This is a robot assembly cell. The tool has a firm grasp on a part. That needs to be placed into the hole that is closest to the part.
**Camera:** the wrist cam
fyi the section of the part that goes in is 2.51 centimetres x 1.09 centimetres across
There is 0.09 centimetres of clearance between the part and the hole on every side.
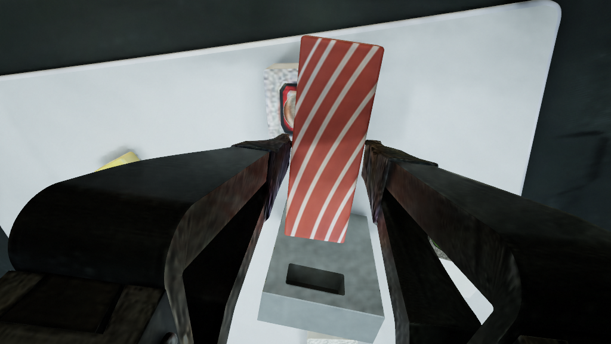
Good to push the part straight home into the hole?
Not yet. Swing the part's tail end 5° to the right, pivoting on its leading end. Shift the part 6 mm to the right and 1 mm toward the viewer. Then push it straight in.
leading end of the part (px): [314, 232]
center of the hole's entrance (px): [315, 278]
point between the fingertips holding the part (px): [326, 147]
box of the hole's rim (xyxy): [285, 262, 345, 296]
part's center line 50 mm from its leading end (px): [331, 118]
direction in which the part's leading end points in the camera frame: [-0.11, 0.89, 0.45]
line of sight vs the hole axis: 44°
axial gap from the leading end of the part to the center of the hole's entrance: 24 mm
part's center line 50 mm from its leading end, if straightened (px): [343, 121]
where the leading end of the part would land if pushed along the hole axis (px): [303, 273]
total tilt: 5°
